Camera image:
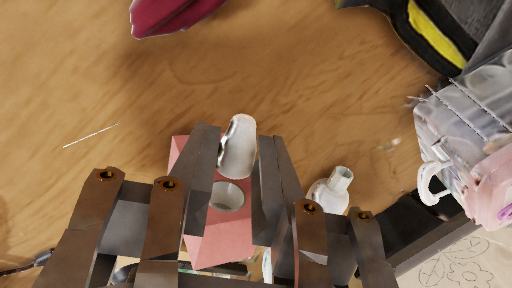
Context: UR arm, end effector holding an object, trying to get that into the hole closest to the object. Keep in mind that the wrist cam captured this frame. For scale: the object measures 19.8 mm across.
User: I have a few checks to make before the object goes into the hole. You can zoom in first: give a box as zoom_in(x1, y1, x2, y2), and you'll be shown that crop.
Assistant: zoom_in(150, 130, 300, 280)
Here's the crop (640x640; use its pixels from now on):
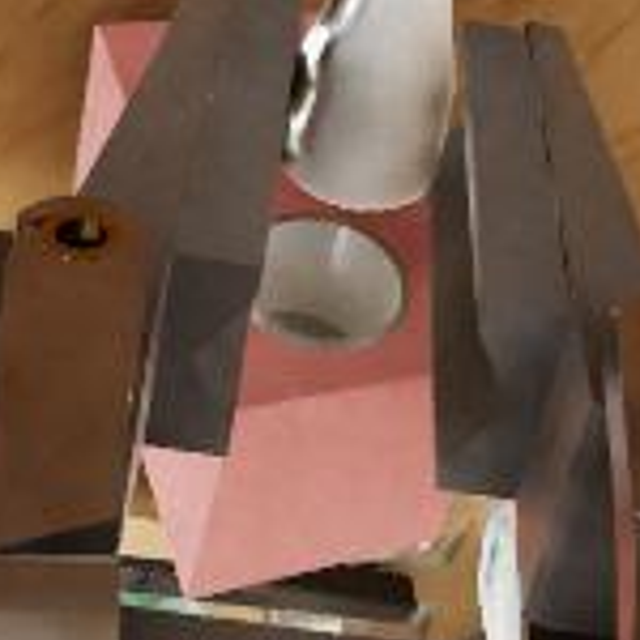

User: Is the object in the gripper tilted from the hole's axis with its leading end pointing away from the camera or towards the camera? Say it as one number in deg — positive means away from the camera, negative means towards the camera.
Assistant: -6.2

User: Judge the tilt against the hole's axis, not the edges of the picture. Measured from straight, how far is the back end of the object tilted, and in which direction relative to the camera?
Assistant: 6.2°, away from the camera

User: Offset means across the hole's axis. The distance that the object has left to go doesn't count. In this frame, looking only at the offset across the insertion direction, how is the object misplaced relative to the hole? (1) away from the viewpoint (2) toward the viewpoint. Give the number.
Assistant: 1

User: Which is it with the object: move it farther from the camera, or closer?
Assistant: Move it closer to the camera, 3.3 mm.
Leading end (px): (353, 167)
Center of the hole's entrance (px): (321, 278)
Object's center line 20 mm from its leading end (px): (389, 27)
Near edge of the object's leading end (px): (338, 214)
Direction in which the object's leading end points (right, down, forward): [-0.24, 0.83, 0.50]
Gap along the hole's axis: 16.5 mm
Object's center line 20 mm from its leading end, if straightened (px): (391, 38)
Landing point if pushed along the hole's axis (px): (325, 260)
